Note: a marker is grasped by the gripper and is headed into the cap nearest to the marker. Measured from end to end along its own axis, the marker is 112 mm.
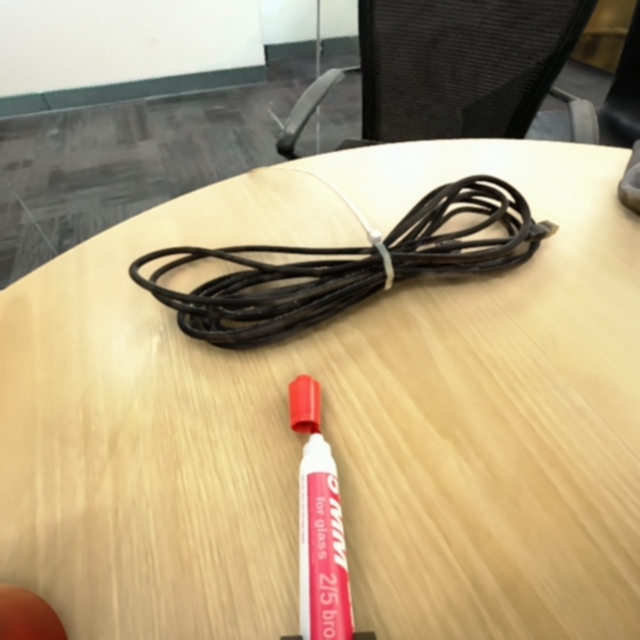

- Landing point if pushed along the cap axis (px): [314, 423]

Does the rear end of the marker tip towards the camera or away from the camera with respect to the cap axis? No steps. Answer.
Towards

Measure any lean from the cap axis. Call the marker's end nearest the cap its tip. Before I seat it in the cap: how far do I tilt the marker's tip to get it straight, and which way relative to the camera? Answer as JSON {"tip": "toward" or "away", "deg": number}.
{"tip": "toward", "deg": 16}
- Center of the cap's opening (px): [304, 426]
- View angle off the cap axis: 64°
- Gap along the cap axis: 1.9 mm
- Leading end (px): [314, 427]
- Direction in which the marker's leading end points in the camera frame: [-0.05, -0.54, 0.84]

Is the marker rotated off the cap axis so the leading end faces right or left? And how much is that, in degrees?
0°

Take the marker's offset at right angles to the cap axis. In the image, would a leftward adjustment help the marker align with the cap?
Yes

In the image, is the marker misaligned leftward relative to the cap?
No
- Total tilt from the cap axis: 16°
